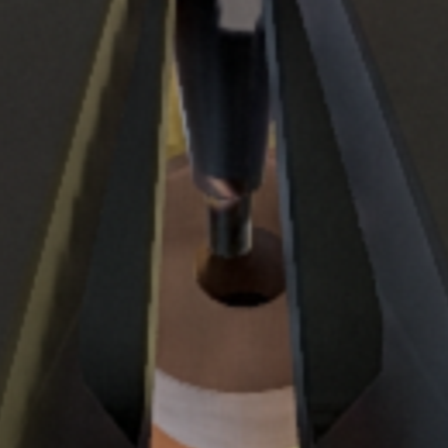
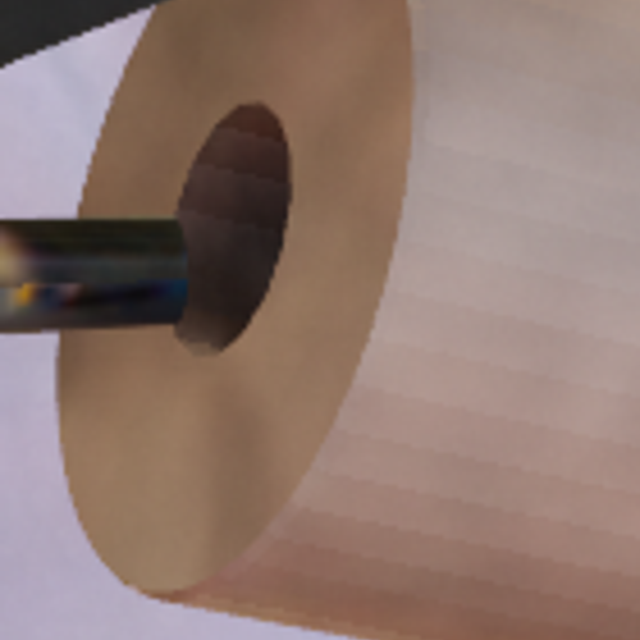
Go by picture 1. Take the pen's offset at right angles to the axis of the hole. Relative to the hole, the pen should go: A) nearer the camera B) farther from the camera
A
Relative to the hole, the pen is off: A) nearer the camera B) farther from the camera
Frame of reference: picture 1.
B
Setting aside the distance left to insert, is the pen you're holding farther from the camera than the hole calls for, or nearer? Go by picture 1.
Farther
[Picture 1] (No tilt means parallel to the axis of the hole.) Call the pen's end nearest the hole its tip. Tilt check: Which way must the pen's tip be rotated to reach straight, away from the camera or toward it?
The tip must be rotated 16° away from the camera.
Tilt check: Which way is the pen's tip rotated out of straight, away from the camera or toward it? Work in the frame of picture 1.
The tip is rotated 16° toward the camera.
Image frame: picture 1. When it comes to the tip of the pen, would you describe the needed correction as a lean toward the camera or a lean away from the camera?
Away
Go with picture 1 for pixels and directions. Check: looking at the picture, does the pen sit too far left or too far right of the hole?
Too far left
